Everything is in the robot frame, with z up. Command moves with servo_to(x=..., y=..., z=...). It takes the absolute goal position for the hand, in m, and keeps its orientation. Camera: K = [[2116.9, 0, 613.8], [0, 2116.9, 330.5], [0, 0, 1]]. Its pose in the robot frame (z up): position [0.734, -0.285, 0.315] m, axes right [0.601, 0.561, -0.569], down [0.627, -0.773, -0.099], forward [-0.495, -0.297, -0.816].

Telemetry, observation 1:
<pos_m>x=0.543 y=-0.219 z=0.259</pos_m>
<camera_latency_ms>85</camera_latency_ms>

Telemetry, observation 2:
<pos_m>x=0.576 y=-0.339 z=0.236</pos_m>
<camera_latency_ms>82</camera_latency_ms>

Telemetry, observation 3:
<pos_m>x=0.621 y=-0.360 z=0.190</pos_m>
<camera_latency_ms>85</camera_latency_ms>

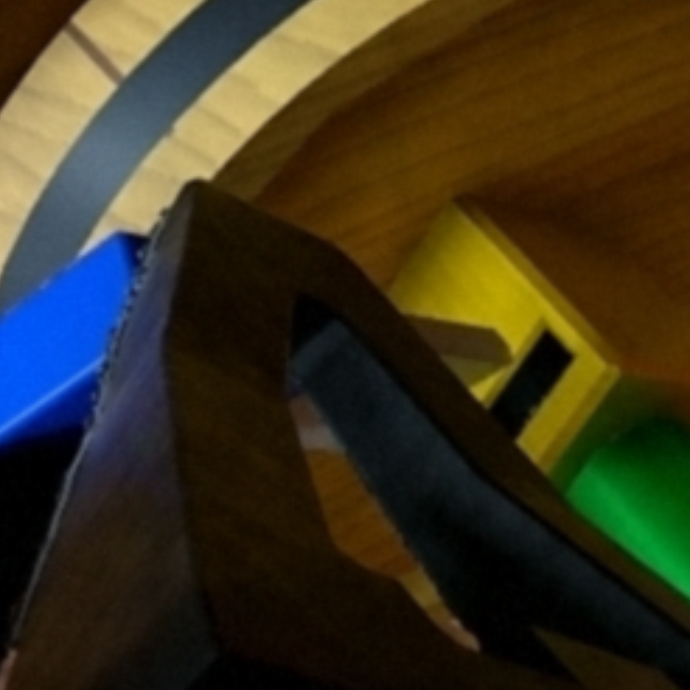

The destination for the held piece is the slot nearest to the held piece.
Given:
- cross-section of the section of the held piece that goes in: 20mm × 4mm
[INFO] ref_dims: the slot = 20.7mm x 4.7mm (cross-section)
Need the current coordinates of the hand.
x=0.621 y=-0.360 z=0.190
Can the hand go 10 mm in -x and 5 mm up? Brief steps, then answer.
Now at x=0.621 y=-0.360 z=0.190
Move by x=-0.010 y=0.000 z=0.005
x: 0.621 - 0.010 = 0.611
y: -0.360 + 0.000 = -0.360
z: 0.190 + 0.005 = 0.195
Answer: servo_to(x=0.611, y=-0.360, z=0.195)
